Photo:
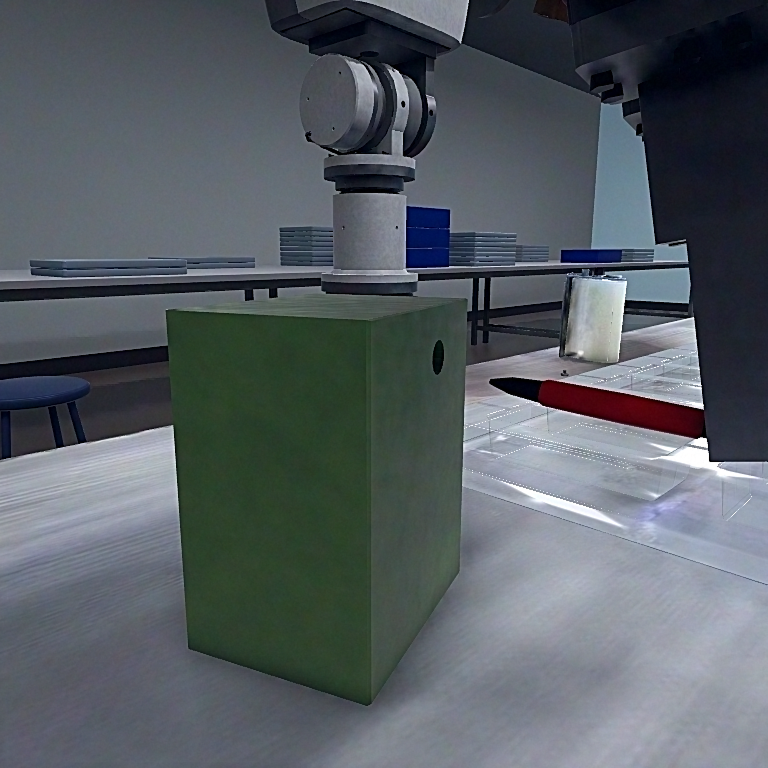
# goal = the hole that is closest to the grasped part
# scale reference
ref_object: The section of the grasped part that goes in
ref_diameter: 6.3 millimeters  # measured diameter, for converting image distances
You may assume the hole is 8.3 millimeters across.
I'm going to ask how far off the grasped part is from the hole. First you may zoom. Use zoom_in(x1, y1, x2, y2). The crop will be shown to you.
zoom_in(370, 240, 660, 530)
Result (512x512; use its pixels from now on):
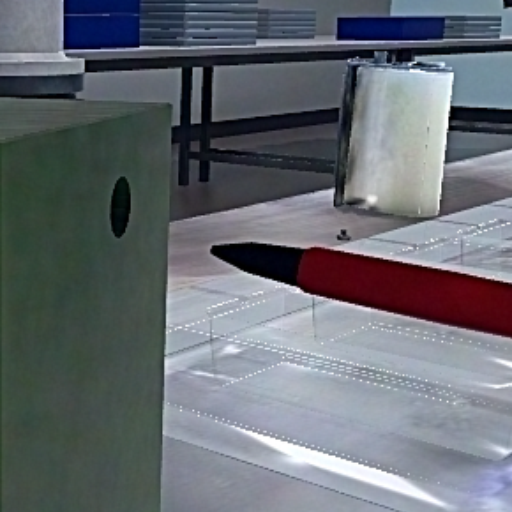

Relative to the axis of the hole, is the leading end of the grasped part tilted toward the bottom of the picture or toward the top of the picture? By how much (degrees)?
Up, 6°

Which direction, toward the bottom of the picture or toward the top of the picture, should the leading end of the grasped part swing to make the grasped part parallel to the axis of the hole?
Down

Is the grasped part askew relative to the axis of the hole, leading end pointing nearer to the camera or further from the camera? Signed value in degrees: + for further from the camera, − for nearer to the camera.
+6

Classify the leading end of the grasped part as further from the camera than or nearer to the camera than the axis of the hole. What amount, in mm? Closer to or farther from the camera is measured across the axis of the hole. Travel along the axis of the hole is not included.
Nearer, 0.9 mm

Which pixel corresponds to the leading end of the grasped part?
(212, 249)

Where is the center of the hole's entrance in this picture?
(120, 207)

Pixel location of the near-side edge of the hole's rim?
(110, 206)

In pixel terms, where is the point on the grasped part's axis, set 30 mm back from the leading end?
(456, 299)

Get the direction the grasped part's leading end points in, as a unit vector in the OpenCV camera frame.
[-0.86, -0.19, 0.48]

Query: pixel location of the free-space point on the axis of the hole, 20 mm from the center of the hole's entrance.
(270, 218)

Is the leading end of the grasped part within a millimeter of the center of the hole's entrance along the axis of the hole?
No

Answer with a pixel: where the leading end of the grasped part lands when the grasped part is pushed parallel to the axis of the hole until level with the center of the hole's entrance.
(115, 241)
